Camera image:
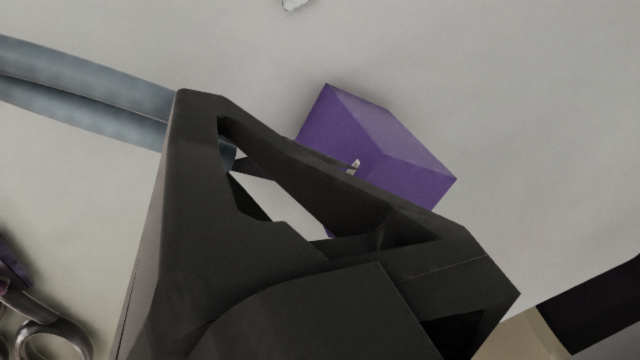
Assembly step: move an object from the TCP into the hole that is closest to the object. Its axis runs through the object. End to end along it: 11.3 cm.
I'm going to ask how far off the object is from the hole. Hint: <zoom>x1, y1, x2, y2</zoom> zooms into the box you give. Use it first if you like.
<zoom>320, 140, 430, 250</zoom>
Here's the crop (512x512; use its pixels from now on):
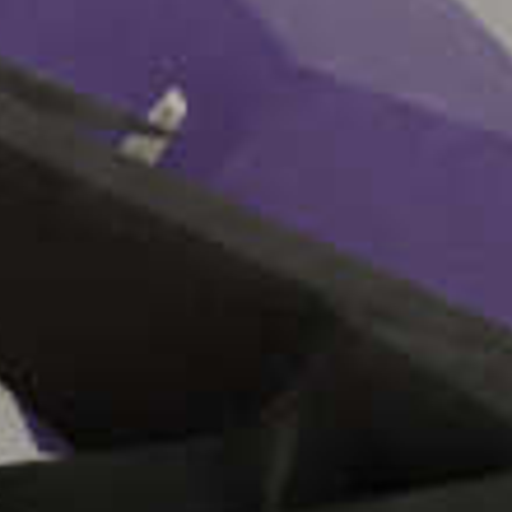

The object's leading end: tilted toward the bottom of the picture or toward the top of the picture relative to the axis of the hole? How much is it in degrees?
down, 3 degrees

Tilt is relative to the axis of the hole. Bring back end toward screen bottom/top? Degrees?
Toward screen bottom, 3°

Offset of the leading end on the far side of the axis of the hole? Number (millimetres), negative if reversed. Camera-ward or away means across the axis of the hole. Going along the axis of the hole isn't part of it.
-10.5

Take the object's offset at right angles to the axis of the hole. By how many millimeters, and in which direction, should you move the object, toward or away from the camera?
10.5 mm away from the camera

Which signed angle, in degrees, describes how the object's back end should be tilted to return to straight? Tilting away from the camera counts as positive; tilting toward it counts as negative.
-6°
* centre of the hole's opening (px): [117, 188]
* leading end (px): [133, 200]
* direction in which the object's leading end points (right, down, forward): [0.85, 0.28, 0.44]
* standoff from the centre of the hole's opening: 5.9 mm
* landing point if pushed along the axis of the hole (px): [190, 215]
